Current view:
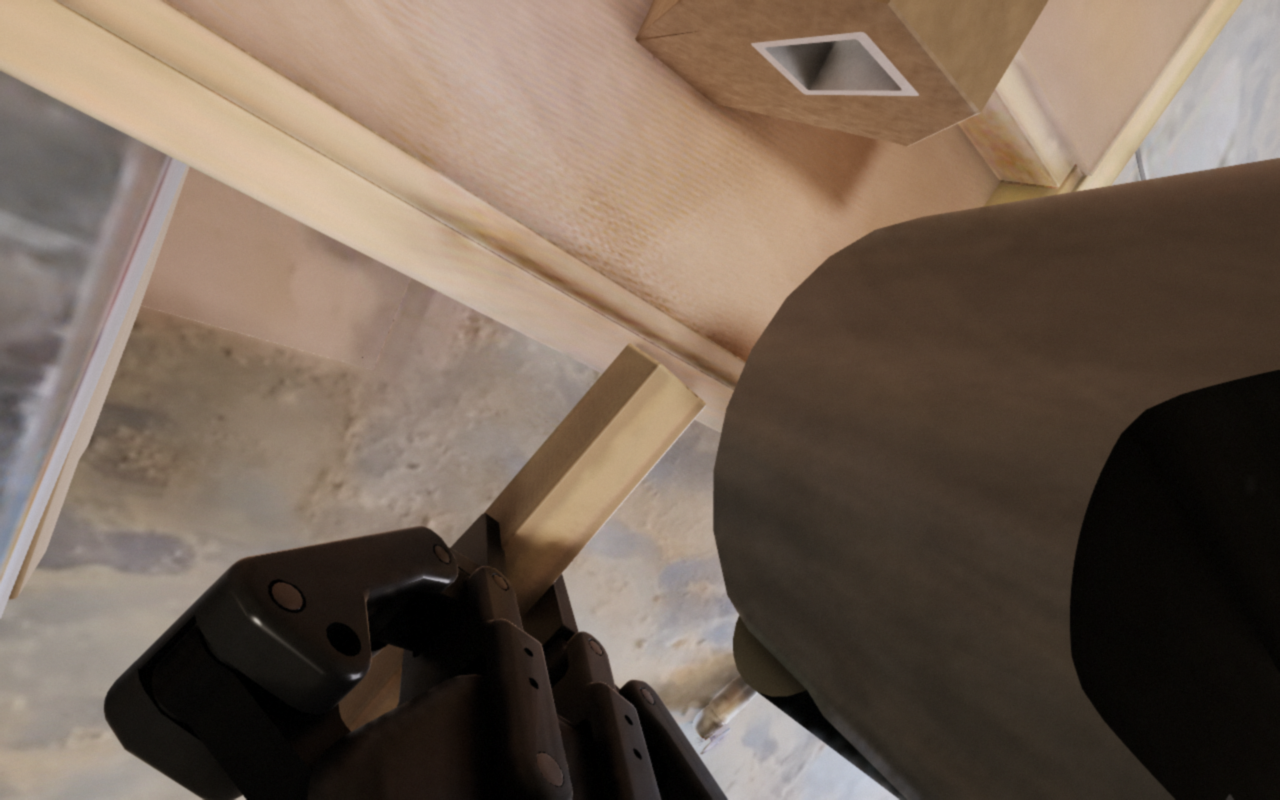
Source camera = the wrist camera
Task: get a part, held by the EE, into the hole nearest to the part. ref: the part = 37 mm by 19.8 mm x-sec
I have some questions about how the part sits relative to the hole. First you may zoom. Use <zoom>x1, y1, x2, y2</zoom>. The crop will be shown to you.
<zoom>290, 0, 1070, 780</zoom>
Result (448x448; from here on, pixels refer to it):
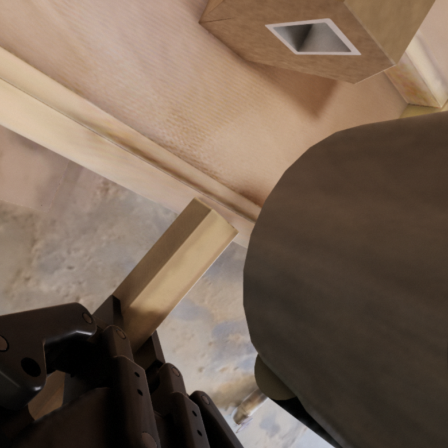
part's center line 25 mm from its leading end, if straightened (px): (194, 251)
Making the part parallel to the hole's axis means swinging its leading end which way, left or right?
left
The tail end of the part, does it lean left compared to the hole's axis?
yes
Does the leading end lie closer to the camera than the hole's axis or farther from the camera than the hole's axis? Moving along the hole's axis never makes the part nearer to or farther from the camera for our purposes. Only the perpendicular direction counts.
closer
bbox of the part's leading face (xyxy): [194, 196, 240, 232]
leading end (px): (215, 213)
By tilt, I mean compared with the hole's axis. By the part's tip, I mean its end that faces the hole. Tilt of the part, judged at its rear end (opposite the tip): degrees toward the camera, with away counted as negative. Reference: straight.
10°
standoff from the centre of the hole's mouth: 100.1 mm
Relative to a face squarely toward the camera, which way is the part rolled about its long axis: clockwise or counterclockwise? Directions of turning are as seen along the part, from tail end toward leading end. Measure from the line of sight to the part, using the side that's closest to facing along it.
clockwise
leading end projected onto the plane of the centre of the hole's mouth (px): (312, 36)
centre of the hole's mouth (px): (309, 39)
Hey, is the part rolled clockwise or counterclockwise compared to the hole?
counterclockwise
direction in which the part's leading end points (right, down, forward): [0.65, -0.76, -0.02]
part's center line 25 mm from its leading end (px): (186, 247)
